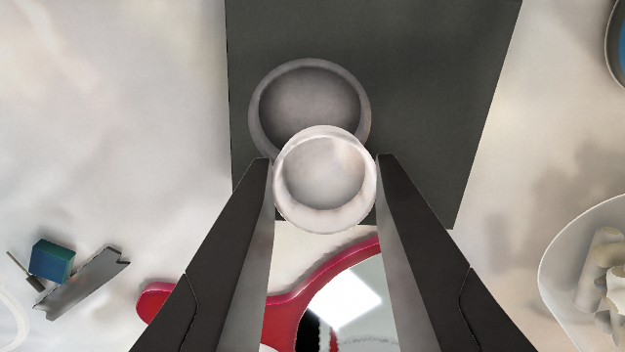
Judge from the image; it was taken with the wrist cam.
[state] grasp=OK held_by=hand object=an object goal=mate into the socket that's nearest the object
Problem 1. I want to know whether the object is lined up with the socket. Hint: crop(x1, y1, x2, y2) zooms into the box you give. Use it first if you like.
crop(130, 20, 440, 330)
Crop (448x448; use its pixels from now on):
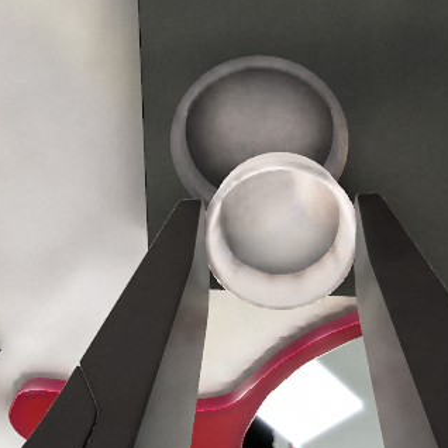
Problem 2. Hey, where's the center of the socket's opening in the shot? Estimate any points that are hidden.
(259, 147)
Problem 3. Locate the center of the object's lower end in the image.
(279, 216)
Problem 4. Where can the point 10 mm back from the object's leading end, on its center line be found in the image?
(280, 232)
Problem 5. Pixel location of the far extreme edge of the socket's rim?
(263, 218)
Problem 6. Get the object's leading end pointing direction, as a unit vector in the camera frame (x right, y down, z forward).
[0.01, -0.30, 0.95]
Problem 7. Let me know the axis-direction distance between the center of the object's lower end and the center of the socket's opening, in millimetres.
7
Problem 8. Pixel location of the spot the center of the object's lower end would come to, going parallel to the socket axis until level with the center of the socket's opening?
(278, 202)
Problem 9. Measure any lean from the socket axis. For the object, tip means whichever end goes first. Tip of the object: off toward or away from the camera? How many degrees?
Away, 10.0°
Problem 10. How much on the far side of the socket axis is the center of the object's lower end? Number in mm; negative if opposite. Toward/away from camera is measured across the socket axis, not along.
13
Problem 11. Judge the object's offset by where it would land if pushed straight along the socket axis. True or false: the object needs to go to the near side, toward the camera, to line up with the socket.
True
